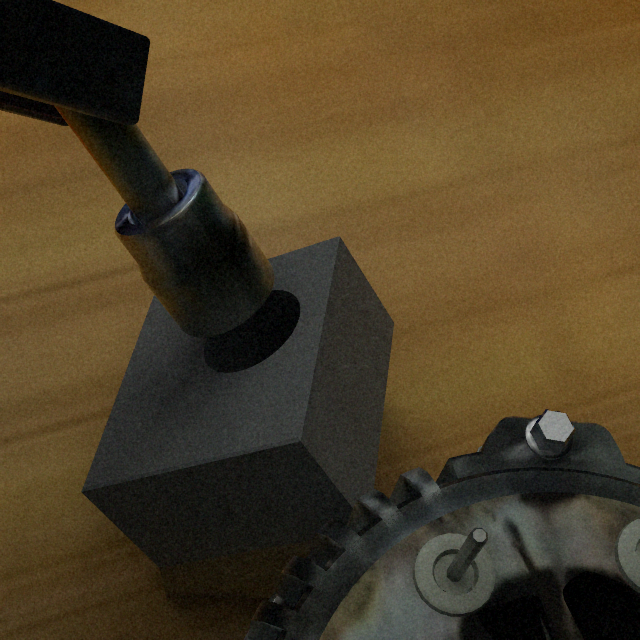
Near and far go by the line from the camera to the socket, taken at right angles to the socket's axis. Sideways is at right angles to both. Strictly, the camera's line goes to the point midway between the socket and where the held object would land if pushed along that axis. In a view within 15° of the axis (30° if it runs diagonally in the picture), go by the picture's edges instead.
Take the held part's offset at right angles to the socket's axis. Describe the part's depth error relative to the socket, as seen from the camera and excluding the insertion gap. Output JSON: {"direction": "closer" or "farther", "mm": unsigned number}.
{"direction": "farther", "mm": 1.9}

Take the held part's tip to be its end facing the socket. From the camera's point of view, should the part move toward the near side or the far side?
Toward the near side.
